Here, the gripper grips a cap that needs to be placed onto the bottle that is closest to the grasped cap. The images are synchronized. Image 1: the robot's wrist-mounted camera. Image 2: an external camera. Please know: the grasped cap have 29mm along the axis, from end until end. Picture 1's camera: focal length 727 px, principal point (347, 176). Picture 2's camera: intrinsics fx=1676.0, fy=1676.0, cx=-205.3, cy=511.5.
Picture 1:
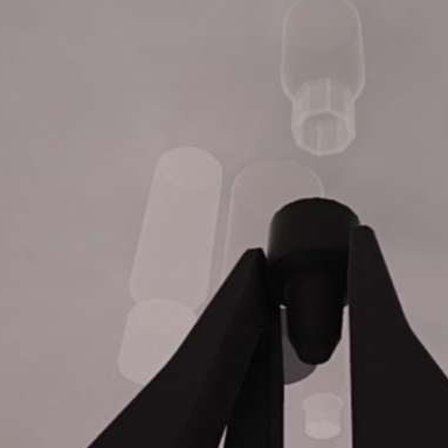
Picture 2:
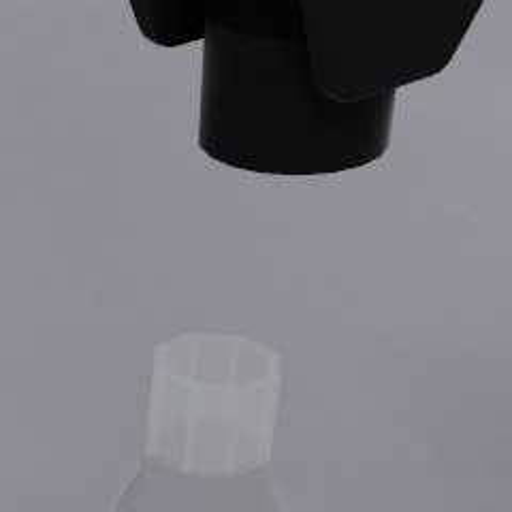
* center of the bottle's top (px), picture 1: (323, 132)
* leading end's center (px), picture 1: (315, 231)
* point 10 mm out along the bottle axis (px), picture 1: (323, 164)
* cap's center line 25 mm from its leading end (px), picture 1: (312, 335)
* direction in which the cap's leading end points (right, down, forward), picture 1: [-0.01, -0.66, 0.76]
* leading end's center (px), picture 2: (292, 140)
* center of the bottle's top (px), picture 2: (217, 361)
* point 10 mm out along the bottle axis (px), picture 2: (227, 275)
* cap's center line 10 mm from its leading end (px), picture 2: (301, 41)
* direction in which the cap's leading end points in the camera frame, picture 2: [0.08, 0.82, 0.56]
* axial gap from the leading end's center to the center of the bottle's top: 2.44 cm
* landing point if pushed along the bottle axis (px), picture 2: (264, 359)
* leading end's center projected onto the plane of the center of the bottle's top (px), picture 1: (315, 148)

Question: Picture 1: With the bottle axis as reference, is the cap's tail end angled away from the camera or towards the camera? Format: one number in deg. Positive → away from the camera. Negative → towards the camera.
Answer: -3

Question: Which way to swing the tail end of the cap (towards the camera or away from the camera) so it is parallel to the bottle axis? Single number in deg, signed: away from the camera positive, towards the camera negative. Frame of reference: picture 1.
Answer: 3

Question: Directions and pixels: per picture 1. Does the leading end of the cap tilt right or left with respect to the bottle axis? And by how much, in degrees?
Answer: right, 1°

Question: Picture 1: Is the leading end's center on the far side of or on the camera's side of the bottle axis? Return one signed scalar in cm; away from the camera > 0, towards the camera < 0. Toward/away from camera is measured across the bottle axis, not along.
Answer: 0.47

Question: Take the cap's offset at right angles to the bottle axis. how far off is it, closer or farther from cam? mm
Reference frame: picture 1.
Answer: farther, 4.7 mm

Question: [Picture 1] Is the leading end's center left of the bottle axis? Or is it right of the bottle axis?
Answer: left

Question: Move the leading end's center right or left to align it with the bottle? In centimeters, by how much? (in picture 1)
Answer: right, 0.18 cm
